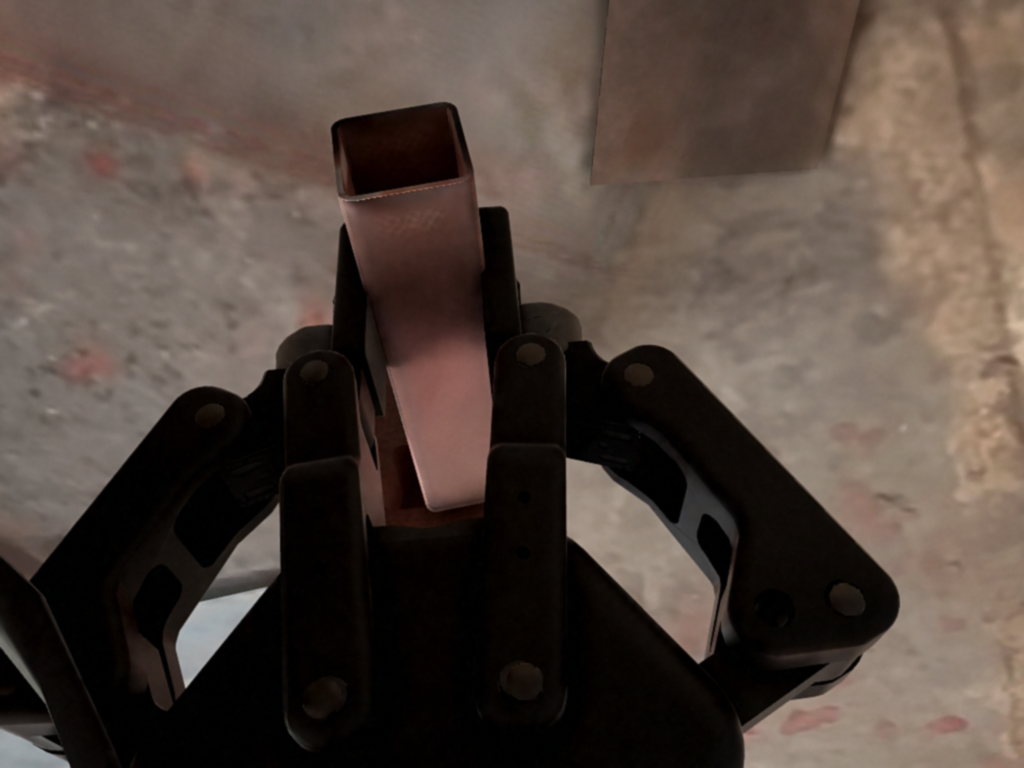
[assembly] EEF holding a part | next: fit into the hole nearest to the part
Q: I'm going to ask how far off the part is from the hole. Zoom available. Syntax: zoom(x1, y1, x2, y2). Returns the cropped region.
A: zoom(210, 160, 710, 660)
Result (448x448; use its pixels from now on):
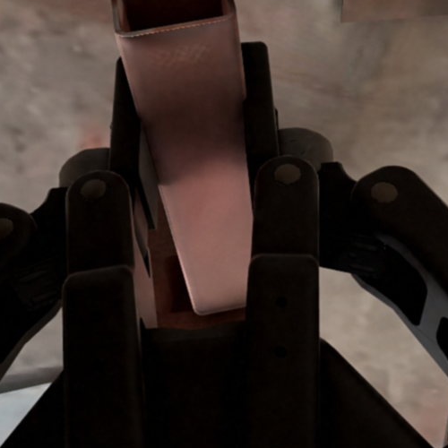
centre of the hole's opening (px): [200, 280]
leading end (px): [227, 275]
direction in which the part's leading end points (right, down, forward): [0.06, 0.61, 0.79]
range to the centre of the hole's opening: 24.3 cm
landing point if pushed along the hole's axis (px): [229, 286]
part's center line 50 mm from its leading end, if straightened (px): [201, 140]
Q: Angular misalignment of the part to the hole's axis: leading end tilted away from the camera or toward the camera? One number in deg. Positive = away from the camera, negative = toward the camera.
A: 16
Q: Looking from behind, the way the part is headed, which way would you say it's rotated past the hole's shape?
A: Counterclockwise.
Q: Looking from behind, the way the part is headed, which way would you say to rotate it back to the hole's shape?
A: Clockwise.
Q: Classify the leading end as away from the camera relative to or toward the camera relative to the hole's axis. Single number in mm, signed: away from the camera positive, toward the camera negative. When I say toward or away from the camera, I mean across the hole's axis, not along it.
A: -6.0
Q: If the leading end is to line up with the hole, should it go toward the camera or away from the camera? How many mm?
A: away, 6.0 mm
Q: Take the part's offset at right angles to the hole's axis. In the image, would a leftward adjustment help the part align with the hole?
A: Yes
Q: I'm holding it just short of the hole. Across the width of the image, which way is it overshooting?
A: To the right.
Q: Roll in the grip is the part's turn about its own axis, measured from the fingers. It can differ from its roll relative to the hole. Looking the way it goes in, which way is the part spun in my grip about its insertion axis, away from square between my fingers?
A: Counterclockwise
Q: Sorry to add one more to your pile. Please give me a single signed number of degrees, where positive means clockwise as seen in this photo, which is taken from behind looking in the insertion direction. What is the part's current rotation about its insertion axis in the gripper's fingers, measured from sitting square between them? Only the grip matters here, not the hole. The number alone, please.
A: -7
